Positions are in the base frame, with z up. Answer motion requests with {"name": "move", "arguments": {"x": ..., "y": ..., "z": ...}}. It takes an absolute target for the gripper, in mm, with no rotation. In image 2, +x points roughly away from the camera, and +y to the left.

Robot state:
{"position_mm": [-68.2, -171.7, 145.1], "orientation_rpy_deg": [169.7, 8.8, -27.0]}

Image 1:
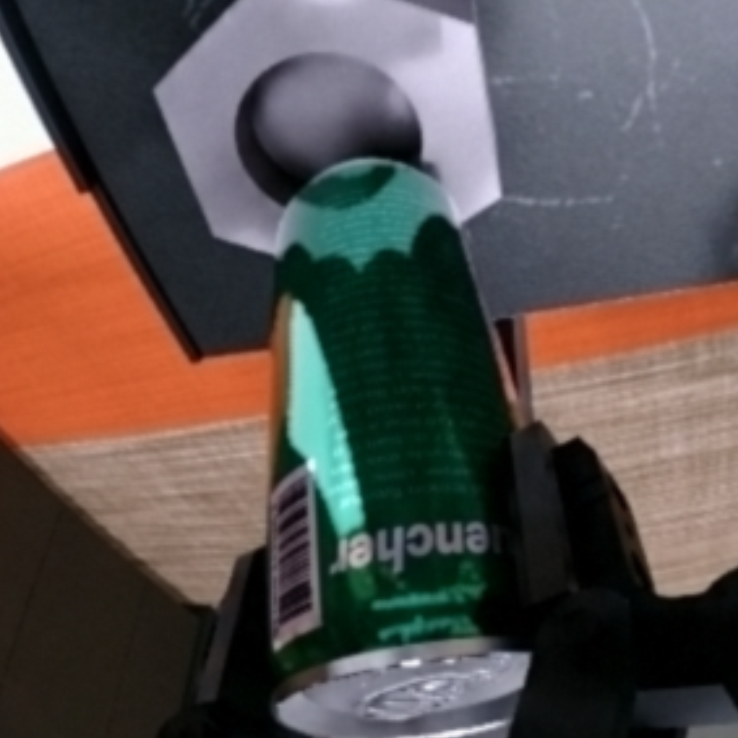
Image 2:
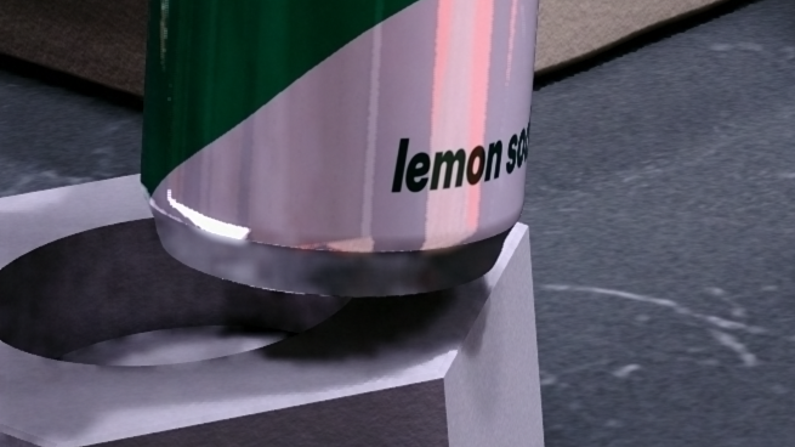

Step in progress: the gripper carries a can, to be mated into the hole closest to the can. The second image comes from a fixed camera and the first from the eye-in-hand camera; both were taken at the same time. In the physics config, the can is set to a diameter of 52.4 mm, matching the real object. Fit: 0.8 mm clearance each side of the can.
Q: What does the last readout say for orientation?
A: [169.7, 8.8, -27.0]
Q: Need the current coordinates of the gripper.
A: [-68.2, -171.7, 145.1]
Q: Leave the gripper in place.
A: {"name": "move", "arguments": {"x": -68.2, "y": -171.7, "z": 145.1}}
